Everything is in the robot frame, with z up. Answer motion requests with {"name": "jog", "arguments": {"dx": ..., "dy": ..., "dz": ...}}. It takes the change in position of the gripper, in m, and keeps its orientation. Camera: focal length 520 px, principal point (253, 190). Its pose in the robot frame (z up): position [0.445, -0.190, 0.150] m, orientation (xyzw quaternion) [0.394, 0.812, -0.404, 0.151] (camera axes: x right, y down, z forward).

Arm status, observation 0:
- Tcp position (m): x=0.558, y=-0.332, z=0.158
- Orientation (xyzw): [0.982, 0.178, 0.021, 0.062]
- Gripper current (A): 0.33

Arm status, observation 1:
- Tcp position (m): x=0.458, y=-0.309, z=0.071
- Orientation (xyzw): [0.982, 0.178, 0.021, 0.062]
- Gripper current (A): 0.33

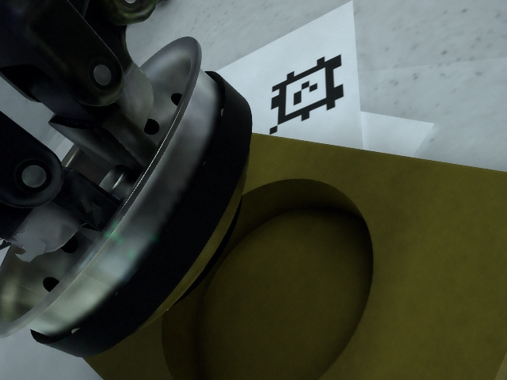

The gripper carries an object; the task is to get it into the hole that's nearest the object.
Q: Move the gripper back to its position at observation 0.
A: {"name": "jog", "arguments": {"dx": 0.100, "dy": -0.023, "dz": 0.087}}
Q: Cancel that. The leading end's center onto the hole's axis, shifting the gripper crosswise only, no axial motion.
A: {"name": "jog", "arguments": {"dx": -0.001, "dy": -0.008, "dz": 0.000}}
